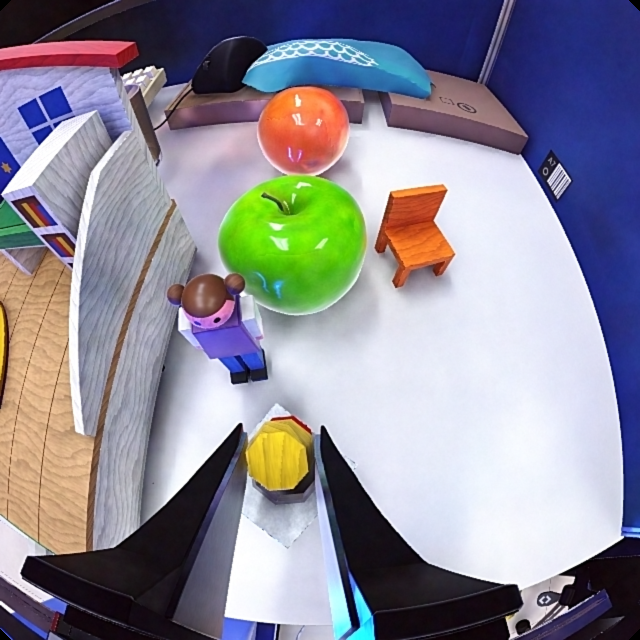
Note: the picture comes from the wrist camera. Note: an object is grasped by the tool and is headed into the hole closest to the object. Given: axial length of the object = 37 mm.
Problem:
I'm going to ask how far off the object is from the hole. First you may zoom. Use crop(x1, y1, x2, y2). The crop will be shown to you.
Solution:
crop(190, 270, 420, 500)
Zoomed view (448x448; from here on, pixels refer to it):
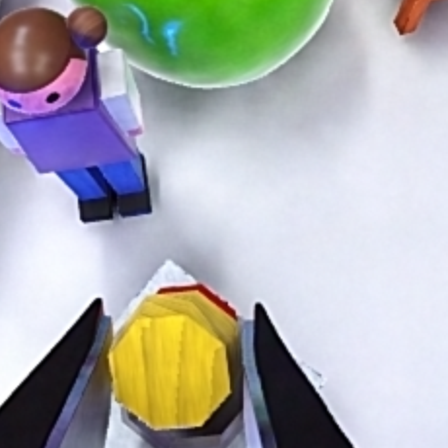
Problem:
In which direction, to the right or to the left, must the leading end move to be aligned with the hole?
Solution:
left
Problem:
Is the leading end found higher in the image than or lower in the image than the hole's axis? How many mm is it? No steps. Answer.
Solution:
12.8 mm higher
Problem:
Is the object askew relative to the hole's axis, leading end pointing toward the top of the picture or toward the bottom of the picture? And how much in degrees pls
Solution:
11.6° up
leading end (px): [188, 333]
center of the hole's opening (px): [186, 390]
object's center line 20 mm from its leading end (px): [179, 351]
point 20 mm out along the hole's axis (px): [177, 397]
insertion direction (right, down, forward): [-0.03, 0.41, 0.91]
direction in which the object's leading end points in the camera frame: [-0.03, 0.22, 0.98]
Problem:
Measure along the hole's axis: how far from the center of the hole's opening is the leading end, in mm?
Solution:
Hard to tell when looking along the axis: about 0 to 8 mm. A look from the side would help.
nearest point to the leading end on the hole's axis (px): [184, 391]
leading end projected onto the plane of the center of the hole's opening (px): [190, 333]
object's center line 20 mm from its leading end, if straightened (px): [179, 330]
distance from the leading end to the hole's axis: 12.8 mm
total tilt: 11.6°
